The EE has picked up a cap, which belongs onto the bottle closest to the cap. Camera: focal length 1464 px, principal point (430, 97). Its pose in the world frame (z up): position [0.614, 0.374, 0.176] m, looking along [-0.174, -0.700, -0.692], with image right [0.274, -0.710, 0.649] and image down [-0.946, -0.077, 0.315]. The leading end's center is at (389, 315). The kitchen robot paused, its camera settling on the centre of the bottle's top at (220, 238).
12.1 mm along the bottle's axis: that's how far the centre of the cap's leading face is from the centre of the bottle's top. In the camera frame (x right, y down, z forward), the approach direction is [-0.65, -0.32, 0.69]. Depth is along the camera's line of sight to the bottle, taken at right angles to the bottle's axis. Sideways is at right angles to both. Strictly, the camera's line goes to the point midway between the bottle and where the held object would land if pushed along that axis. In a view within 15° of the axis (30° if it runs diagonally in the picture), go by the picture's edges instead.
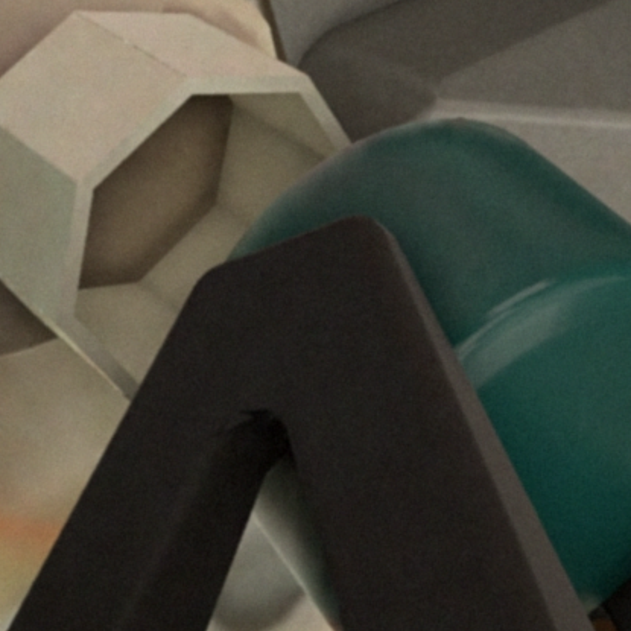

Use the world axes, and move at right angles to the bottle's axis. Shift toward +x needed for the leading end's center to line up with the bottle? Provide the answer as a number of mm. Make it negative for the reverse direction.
1.6
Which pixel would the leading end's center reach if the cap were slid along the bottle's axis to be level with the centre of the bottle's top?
(301, 257)
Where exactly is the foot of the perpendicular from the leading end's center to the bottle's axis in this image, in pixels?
(307, 299)
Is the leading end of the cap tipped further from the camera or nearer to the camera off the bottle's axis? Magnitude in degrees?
Further, 1 deg
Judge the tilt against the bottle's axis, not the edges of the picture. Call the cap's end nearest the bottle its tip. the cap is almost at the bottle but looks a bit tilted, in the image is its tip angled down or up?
its tip is angled up.
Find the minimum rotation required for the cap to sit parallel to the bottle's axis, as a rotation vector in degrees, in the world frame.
[5, 8, 0]
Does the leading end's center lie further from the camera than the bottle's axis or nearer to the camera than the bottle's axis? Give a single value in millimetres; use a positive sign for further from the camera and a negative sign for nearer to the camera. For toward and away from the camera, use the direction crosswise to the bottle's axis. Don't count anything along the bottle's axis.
8.9
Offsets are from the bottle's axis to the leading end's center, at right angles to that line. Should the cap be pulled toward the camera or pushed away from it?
pulled
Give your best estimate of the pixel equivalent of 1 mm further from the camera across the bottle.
9.1
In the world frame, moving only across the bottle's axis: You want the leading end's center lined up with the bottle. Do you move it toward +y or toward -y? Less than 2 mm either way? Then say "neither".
+y
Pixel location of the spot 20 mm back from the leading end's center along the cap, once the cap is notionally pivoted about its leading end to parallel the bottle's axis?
(566, 433)
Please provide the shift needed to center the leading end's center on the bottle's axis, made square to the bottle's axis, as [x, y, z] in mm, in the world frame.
[1.6, 9.1, 0.0]
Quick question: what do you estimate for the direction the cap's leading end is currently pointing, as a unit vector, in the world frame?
[0.14, -0.09, -0.99]
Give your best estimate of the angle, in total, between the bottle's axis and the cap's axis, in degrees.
9 deg
